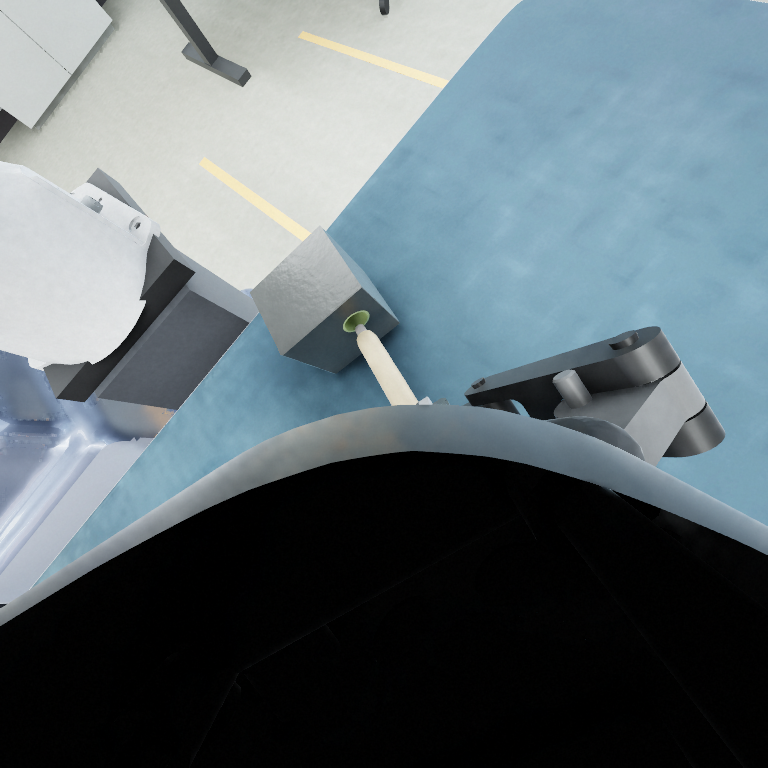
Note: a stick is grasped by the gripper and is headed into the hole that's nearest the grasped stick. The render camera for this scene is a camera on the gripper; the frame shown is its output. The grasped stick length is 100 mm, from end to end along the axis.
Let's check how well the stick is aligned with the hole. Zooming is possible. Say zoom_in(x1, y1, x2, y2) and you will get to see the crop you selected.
zoom_in(310, 280, 420, 390)
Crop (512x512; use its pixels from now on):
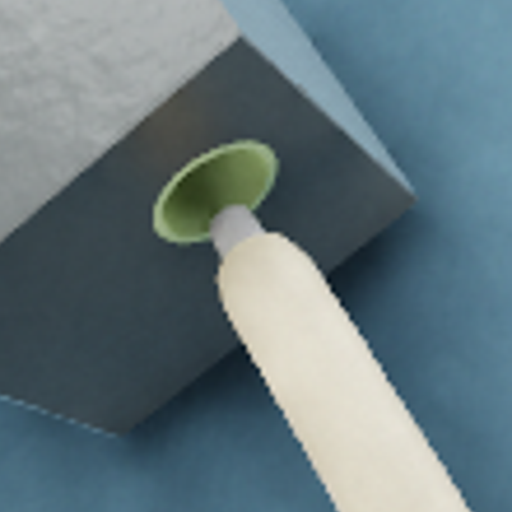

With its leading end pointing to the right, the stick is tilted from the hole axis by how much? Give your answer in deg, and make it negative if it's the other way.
1.2

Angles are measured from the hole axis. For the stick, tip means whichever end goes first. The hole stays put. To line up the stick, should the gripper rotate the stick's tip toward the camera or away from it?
Rotate the tip 4.9° toward the camera.

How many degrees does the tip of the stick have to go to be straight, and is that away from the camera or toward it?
4.9°, toward the camera

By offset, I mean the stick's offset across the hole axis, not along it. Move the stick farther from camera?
No

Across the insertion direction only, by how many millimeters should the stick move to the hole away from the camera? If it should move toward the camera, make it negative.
-1.9 mm

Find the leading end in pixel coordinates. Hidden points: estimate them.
[226, 218]

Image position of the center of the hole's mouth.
[216, 194]

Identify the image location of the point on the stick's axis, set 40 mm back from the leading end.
[371, 459]

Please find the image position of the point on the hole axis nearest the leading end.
[226, 209]

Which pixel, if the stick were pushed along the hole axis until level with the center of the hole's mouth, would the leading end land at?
[217, 202]

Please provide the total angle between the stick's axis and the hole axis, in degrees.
5.0 degrees
